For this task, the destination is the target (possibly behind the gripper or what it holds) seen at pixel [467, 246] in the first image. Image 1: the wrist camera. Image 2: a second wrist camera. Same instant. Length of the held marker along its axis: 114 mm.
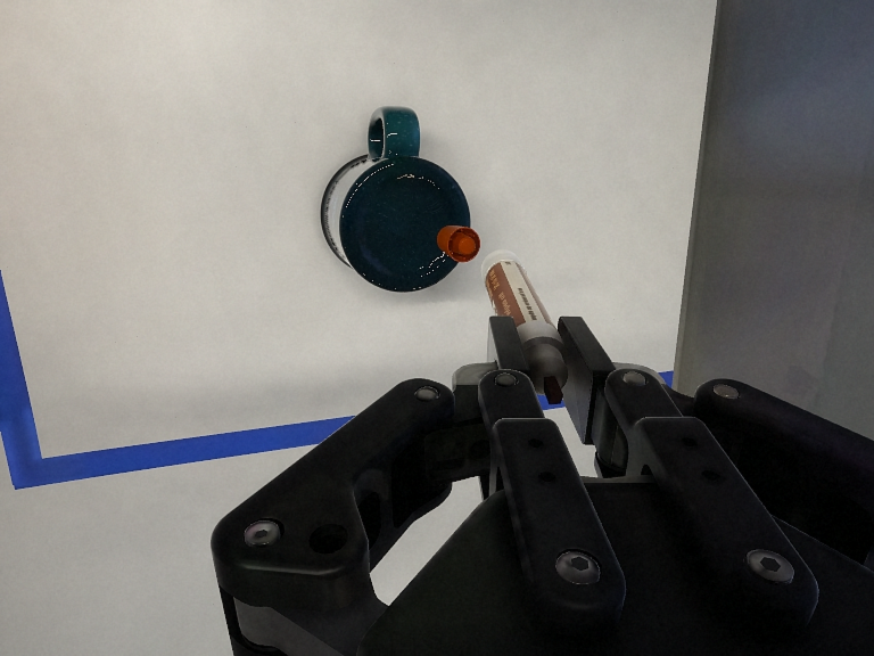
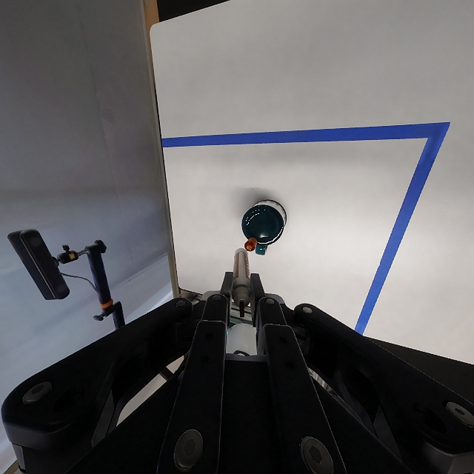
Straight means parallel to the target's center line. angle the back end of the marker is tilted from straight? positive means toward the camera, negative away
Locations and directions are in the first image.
+13°
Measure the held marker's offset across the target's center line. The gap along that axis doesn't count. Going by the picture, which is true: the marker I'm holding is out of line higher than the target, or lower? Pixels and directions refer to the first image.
lower
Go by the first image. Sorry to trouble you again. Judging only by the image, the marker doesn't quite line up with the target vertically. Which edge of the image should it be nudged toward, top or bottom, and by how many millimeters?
Top, 3.9 mm
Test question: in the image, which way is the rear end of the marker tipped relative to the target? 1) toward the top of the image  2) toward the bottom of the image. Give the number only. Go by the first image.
2
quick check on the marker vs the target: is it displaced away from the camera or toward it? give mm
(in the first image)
away from the camera, 3.5 mm
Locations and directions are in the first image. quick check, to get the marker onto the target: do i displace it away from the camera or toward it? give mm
toward the camera, 3.5 mm
